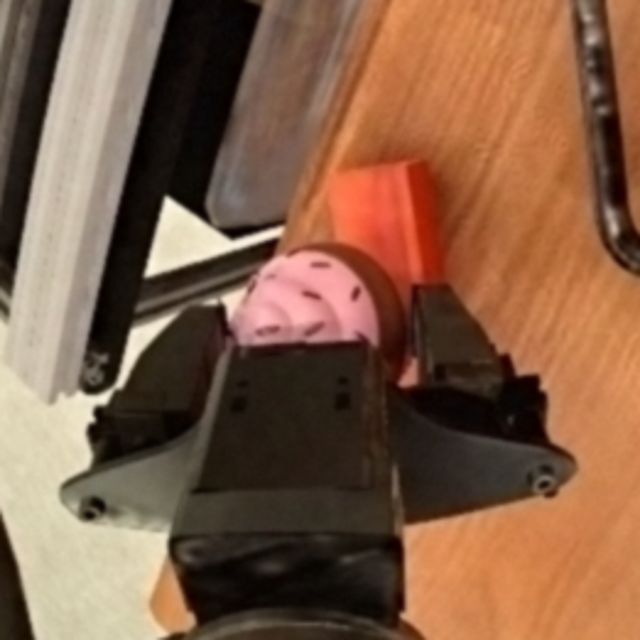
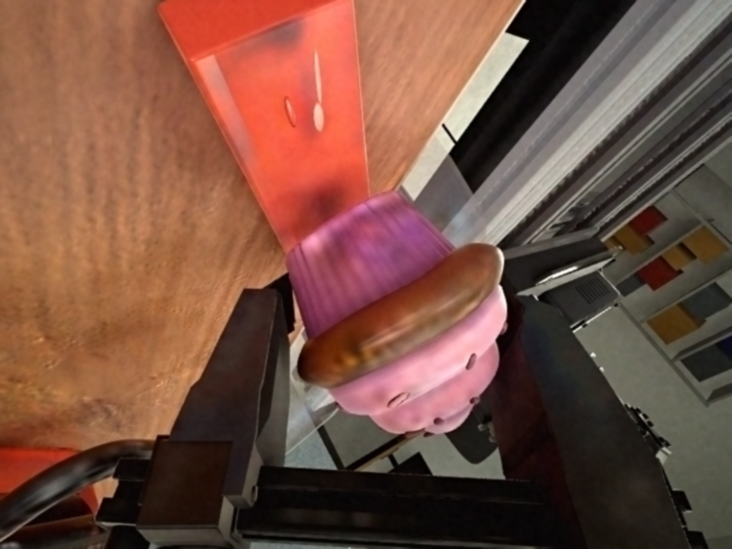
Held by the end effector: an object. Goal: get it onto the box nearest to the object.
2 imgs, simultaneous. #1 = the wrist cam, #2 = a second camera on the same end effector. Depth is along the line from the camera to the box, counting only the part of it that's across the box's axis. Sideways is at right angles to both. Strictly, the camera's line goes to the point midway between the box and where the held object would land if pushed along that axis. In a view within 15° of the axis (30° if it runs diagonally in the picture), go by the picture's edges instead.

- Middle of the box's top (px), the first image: (388, 322)
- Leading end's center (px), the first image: (372, 341)
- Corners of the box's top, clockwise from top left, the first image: (323, 175), (405, 163), (451, 465), (371, 459)
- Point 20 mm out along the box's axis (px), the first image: (353, 343)
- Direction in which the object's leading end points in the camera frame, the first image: [0.63, 0.28, 0.73]
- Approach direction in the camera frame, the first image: [0.57, -0.08, 0.82]
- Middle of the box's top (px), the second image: (321, 196)
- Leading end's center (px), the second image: (339, 224)
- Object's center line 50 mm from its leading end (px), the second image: (451, 406)
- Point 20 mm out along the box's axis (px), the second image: (360, 259)
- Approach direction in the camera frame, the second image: [-0.50, -0.79, 0.36]
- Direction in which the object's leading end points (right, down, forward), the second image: [-0.52, -0.85, 0.00]
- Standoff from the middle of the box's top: 10.7 mm
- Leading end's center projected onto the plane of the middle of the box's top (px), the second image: (318, 191)
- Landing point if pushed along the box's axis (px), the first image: (390, 330)
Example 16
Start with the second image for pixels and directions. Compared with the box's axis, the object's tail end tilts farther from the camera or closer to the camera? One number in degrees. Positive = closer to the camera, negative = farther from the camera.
-21.5
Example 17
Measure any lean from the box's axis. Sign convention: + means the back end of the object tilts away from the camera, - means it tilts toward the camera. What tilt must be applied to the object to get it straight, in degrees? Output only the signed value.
-21.5
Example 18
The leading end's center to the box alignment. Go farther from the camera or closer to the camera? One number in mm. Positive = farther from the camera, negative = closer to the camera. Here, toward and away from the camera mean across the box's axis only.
+2.5
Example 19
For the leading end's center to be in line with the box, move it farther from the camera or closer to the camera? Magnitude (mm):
Farther, 2.5 mm
